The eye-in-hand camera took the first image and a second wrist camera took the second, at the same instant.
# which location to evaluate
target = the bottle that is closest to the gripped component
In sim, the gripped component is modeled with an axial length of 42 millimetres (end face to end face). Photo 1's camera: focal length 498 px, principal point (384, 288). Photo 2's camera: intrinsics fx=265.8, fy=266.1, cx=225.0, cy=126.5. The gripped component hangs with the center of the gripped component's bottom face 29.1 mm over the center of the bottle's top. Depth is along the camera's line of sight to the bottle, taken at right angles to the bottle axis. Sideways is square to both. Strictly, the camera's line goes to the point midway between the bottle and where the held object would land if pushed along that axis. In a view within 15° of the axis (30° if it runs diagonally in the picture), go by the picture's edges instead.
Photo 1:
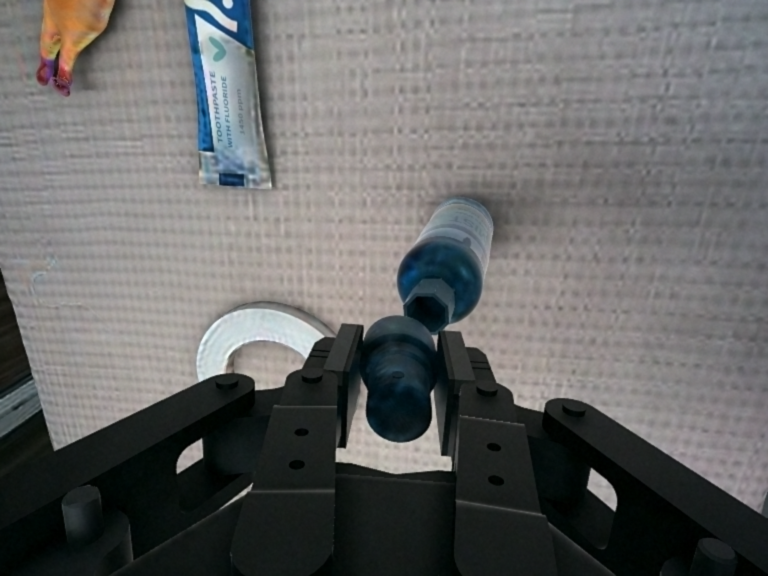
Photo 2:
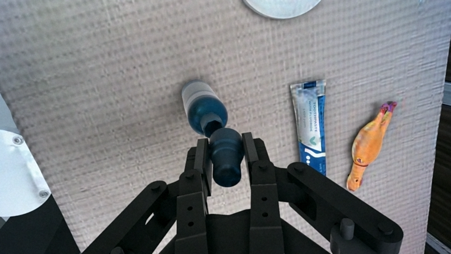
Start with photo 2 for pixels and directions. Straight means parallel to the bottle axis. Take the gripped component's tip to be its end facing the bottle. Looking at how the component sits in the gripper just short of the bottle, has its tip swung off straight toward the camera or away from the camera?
Its tip has swung 3° toward the camera.
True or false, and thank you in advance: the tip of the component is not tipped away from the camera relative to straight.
True
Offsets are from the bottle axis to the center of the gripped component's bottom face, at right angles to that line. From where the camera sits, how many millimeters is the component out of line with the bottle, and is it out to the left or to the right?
3.8 mm, to the right
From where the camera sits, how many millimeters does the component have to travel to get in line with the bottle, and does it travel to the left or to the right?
3.8 mm, to the left
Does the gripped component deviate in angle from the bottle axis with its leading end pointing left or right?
right
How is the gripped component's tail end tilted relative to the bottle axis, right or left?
left
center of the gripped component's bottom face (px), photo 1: (399, 348)
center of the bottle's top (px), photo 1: (425, 314)
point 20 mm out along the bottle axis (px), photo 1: (416, 338)
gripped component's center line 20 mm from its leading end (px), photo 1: (397, 375)
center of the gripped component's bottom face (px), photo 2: (226, 141)
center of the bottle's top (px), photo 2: (214, 129)
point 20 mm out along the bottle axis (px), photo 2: (218, 138)
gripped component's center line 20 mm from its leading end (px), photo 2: (227, 156)
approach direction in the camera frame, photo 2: [-0.21, -0.34, 0.92]
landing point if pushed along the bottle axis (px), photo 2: (218, 128)
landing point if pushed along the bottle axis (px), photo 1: (415, 313)
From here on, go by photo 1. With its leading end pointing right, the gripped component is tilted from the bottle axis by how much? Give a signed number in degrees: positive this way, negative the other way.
-9
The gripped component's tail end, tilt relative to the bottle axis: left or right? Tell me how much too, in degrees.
9 degrees right
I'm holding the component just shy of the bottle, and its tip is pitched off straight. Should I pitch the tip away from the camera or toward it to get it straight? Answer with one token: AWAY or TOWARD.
TOWARD
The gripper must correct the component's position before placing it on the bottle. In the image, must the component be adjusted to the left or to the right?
To the right
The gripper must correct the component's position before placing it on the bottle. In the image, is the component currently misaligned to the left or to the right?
To the left
